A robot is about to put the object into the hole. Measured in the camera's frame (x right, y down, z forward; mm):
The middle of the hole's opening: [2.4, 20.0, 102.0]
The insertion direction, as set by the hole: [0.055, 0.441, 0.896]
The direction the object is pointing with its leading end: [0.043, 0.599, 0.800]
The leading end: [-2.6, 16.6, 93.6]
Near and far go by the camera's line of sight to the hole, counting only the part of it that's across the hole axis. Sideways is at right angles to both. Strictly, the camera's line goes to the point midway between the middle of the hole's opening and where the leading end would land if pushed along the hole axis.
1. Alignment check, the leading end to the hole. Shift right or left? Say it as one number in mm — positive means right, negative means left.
+4.6
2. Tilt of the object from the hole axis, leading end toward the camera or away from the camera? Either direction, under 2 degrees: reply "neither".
Toward
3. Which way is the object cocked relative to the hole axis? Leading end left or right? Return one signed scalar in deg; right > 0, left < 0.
-3
